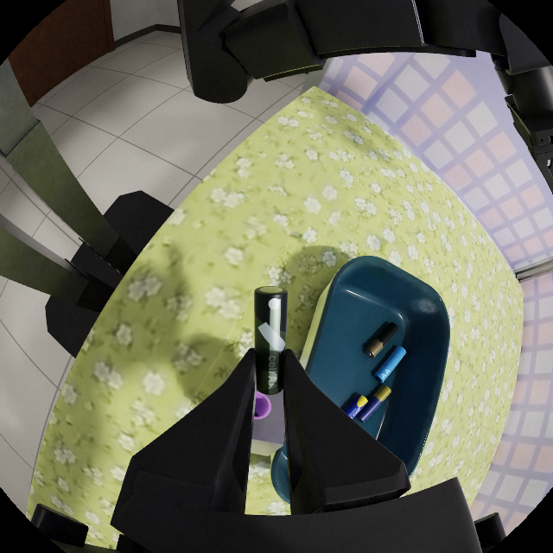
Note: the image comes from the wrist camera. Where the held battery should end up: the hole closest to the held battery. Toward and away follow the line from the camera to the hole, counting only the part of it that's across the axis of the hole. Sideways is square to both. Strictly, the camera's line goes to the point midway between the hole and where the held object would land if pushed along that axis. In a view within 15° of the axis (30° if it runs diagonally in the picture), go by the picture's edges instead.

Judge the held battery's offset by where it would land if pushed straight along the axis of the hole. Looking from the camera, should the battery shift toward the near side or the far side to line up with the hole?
Far side

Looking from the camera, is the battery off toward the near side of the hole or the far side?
Near side

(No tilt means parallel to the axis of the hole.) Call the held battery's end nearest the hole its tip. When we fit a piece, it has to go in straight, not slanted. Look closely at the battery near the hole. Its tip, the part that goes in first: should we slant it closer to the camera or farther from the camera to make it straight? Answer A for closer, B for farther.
B

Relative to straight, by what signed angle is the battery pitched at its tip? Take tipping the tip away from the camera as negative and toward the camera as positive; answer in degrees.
+18°

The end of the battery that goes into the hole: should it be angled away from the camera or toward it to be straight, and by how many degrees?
Away from the camera, 18°

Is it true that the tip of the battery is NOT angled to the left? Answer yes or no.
yes

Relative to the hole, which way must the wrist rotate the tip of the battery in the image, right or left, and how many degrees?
Left, 21 degrees

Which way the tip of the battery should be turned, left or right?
It should be turned to the left.
